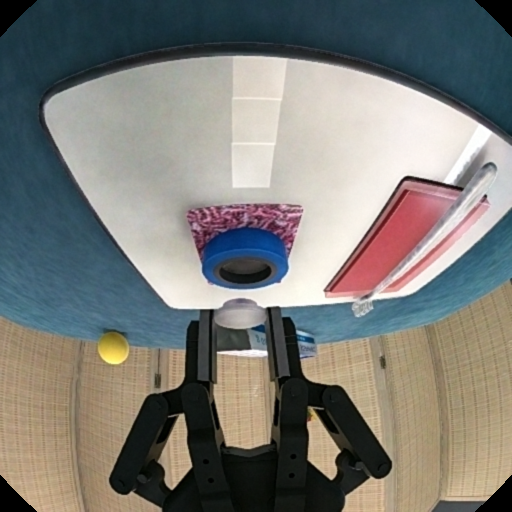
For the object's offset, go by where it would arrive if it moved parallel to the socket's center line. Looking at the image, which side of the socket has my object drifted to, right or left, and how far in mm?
Left, 4 mm

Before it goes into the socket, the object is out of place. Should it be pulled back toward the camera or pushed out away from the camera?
Pulled back

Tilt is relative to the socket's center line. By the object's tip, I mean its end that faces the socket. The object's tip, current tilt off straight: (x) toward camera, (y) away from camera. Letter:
y
